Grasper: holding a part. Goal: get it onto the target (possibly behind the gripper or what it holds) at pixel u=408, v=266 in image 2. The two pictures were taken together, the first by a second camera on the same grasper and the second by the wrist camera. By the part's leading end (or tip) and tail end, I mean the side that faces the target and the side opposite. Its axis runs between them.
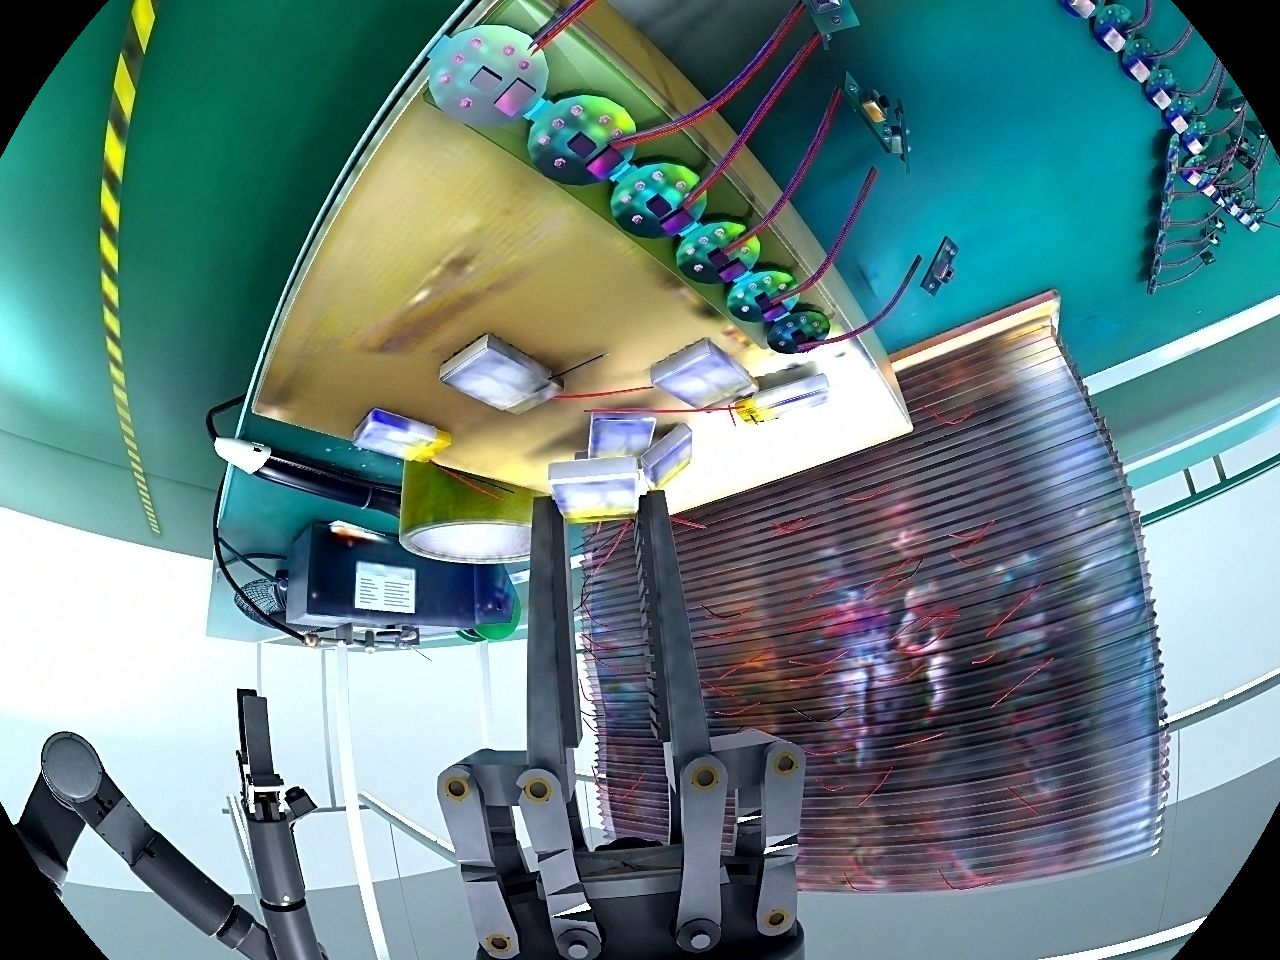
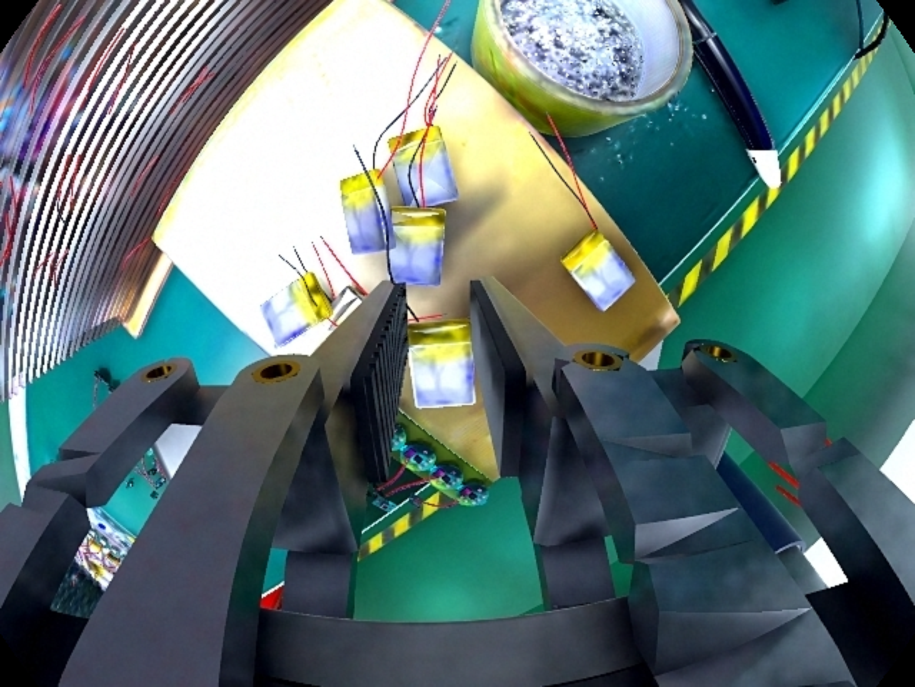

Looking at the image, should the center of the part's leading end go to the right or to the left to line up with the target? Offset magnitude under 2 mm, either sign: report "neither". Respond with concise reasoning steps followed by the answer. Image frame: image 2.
Leading end at [399, 287], target at [408, 266]
Gap along the axis ≈ 33.5 mm
Pushed straight on, it lands at [409, 268]
Its miss has a component of 1.0 px to the right
Scale that way ≈ 2.58 px/mm
Offset = 1.0 / 2.58 = 0.4 mm
So: neither

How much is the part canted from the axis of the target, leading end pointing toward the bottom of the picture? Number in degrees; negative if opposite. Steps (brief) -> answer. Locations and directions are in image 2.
Leading end at [399, 287]
10 mm back along its center line: [396, 297]
If it were straight, that would be at [395, 295]
The difference has a component of 2.1 px toward the bottom of the picture
At about 3.53 px/mm, that's 2.1 / 3.53 = 0.6 mm
Its tail end leans asin(0.6 / 10) = 3° that way, so its leading end points toward the top of the picture
So: -3

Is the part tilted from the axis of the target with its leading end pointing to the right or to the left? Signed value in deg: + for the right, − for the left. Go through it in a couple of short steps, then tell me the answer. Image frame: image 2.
Leading end at [399, 287]
10 mm back along its center line: [396, 297]
If it were straight, that would be at [395, 295]
The difference has a component of 0.4 px to the right
At about 3.6 px/mm, that's 0.4 / 3.6 = 0.1 mm
Its tail end leans asin(0.1 / 10) = 1° that way, so its leading end points to the left
So: -1

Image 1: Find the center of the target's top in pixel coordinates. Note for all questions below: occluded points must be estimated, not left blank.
[630, 413]

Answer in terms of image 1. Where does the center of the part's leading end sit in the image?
[639, 512]

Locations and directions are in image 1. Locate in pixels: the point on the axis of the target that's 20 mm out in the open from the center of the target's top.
[636, 471]

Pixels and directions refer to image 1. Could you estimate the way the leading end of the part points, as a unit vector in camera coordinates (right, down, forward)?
[-0.09, -0.91, 0.41]

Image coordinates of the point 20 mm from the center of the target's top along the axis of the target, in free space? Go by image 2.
[403, 276]

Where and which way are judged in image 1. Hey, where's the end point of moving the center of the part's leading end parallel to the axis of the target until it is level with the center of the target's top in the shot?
[629, 412]

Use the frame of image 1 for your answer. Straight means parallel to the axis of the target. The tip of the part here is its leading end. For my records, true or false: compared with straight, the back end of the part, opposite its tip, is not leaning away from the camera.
True

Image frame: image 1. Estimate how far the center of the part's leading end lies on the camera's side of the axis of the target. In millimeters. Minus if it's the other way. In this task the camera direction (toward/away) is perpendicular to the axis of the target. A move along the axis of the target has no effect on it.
0.7

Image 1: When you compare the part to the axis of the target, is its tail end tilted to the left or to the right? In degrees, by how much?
0°
